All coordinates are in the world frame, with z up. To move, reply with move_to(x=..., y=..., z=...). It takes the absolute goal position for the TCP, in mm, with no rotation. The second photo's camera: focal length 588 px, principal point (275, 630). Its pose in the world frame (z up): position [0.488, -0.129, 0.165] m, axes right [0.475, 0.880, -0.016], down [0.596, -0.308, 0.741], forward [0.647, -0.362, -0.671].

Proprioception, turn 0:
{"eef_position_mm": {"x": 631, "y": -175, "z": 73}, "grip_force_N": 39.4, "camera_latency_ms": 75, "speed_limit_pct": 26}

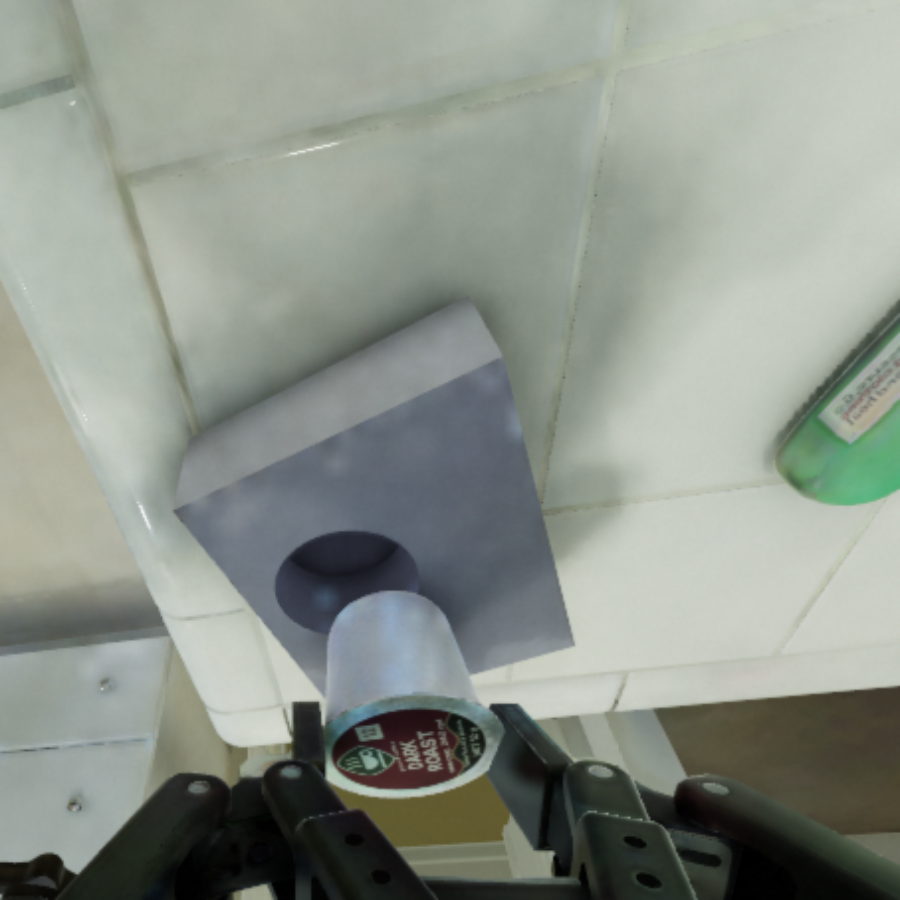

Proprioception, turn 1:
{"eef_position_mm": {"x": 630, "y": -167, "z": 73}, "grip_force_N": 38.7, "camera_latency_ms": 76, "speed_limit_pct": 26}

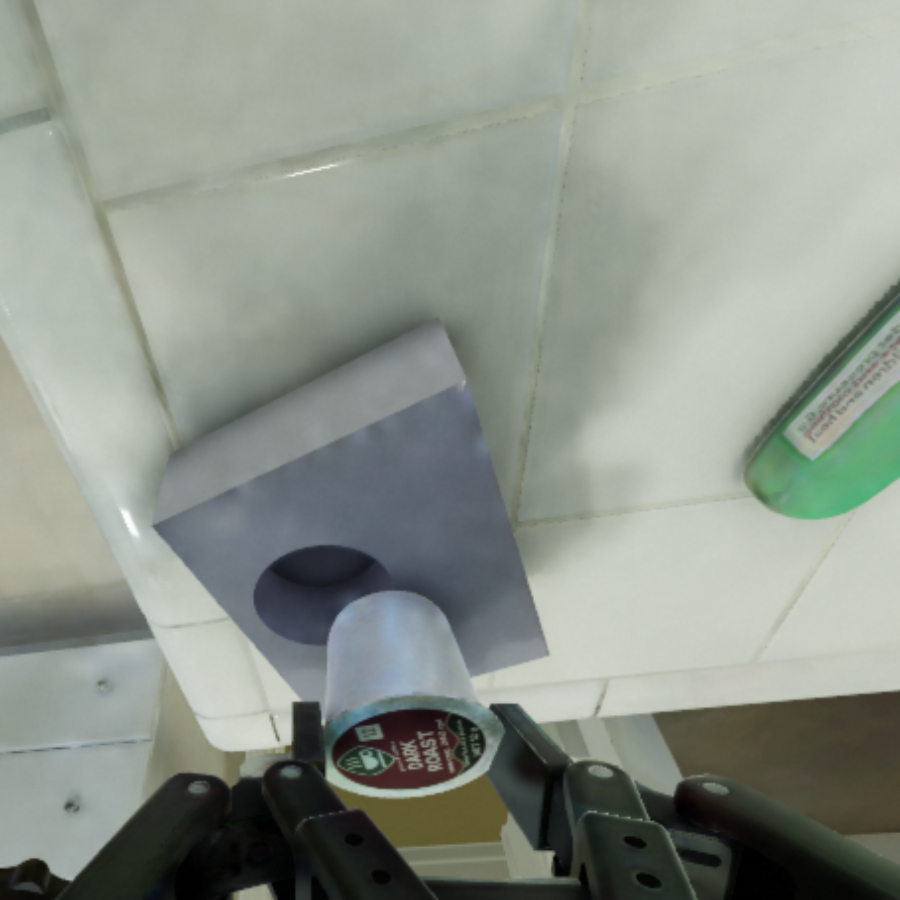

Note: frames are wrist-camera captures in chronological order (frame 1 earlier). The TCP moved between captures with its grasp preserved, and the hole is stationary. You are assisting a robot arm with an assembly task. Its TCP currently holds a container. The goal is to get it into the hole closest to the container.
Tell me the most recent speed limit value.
26%
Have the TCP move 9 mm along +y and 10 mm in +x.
move_to(x=640, y=-158, z=73)
